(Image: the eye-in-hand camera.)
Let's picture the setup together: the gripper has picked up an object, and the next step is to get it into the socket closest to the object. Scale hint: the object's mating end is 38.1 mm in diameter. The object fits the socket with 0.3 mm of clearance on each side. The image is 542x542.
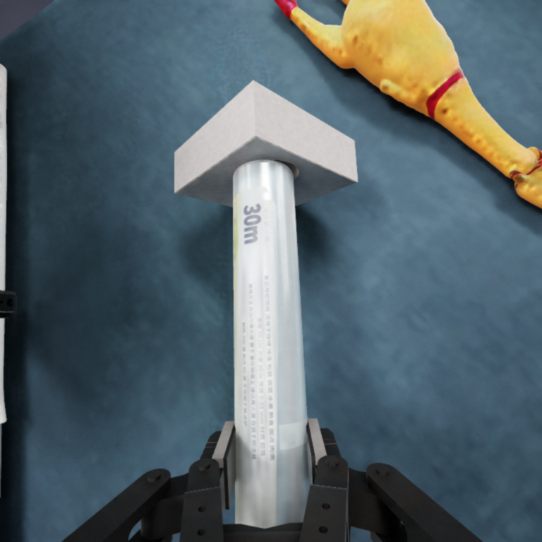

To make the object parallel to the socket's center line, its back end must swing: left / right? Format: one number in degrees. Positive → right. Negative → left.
0
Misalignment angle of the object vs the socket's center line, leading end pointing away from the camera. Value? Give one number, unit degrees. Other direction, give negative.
5
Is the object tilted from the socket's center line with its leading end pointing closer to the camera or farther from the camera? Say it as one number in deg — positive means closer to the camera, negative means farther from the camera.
-5
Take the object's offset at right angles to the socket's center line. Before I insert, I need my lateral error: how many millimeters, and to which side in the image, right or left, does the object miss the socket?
3.5 mm, left
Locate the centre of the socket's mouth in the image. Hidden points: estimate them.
(268,174)
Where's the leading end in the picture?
(263,174)
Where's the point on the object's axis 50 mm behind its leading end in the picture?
(265,250)
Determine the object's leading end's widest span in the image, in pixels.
59 px
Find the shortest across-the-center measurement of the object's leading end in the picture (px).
31 px
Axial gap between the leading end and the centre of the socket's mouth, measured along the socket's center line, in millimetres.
1.7 mm
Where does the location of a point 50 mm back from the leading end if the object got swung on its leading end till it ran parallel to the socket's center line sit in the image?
(266,252)
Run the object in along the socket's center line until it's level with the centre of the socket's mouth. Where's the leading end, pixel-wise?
(262,172)
